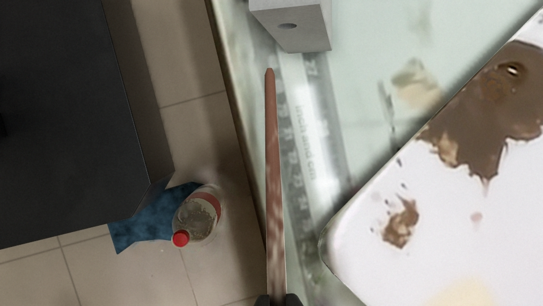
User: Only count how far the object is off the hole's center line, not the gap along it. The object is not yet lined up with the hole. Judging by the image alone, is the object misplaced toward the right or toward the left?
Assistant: Toward the left

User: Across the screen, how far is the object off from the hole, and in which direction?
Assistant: 6 mm to the left

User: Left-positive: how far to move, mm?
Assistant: -6 mm

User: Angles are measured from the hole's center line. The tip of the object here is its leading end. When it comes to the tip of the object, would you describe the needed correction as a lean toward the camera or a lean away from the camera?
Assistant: Toward

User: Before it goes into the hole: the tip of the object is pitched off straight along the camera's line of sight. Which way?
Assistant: Away from the lens

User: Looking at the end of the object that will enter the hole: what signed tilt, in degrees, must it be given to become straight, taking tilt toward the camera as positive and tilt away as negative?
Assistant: 4°
